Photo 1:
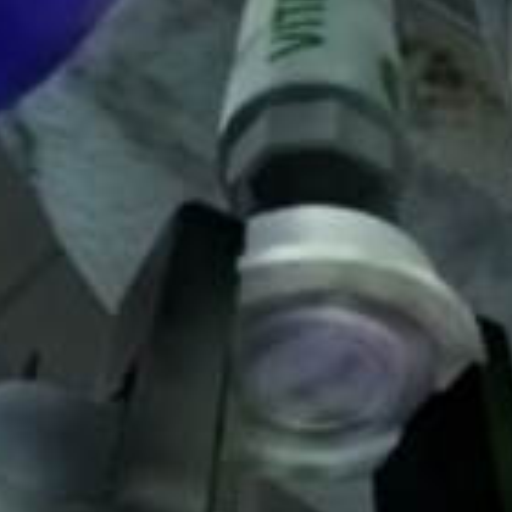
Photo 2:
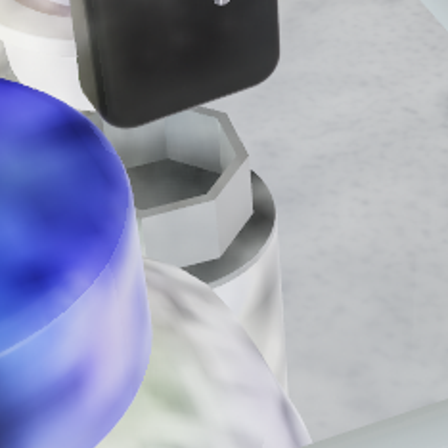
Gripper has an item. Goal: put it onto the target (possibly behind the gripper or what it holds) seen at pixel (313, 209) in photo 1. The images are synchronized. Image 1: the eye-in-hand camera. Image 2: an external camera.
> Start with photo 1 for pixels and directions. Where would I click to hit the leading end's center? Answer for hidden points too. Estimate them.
[314, 304]

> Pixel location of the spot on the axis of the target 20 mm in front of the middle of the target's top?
[311, 318]

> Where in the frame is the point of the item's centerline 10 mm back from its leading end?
[316, 365]

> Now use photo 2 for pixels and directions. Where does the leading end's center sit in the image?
[128, 35]

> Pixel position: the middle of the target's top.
[153, 154]

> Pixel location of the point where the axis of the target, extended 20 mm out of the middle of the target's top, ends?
[137, 24]

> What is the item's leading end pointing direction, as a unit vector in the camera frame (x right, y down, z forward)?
[0.18, 0.77, 0.62]

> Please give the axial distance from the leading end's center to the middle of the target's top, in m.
0.0192 m

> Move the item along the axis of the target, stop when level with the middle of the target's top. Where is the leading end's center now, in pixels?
[143, 160]

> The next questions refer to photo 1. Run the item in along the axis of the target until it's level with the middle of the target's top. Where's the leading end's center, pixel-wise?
[315, 200]

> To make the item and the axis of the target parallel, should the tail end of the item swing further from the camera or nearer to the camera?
further

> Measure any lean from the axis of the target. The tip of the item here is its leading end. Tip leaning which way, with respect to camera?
Away from the camera.

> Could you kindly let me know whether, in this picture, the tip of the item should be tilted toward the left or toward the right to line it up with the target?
The tip should be tilted toward the right.

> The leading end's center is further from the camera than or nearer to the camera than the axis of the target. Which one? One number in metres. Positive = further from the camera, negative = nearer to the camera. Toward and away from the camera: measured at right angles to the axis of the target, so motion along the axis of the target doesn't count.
-0.0015

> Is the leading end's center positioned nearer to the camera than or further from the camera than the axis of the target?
nearer
